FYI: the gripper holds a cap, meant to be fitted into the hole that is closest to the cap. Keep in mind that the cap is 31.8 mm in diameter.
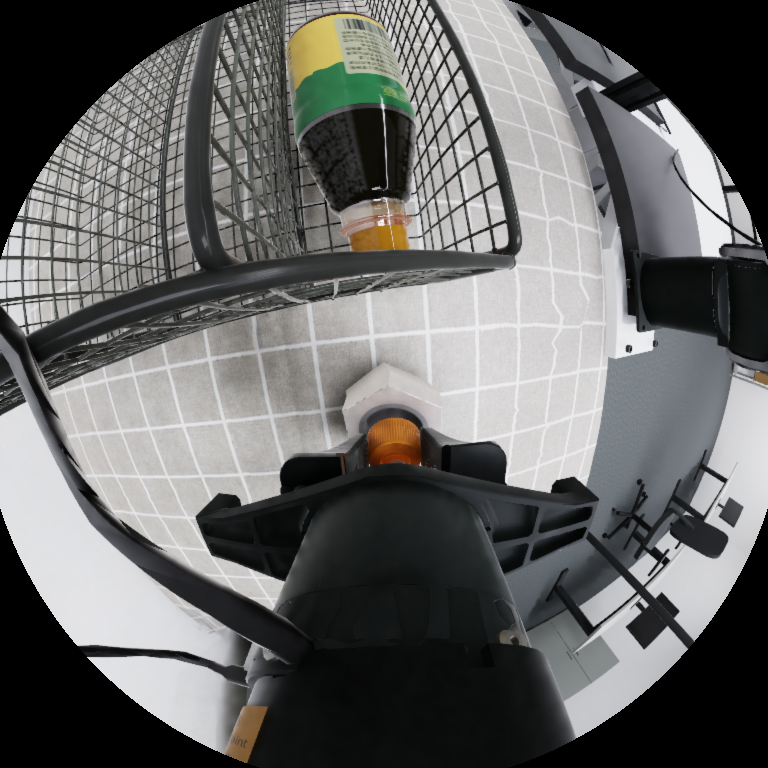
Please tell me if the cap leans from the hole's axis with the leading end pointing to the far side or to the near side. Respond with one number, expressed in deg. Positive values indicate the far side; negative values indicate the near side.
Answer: 1.6

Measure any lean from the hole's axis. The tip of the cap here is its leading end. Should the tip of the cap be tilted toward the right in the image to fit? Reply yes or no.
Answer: yes

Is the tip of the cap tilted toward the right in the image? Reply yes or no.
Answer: no

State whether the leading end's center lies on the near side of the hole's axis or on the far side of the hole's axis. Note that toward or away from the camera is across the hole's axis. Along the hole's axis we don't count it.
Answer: near side

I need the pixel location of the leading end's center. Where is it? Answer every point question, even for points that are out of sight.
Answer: [393, 437]

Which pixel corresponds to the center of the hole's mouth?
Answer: [393, 431]

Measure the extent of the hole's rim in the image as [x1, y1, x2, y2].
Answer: [363, 407, 423, 451]

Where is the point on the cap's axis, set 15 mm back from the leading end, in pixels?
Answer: [395, 455]

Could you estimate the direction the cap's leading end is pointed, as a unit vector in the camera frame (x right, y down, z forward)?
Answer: [-0.02, -0.53, 0.85]

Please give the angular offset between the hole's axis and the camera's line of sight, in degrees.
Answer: 43.1°

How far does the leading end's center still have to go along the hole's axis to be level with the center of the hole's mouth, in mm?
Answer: 7.2 mm

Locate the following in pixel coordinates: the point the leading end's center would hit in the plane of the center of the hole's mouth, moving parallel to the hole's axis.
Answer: [394, 429]
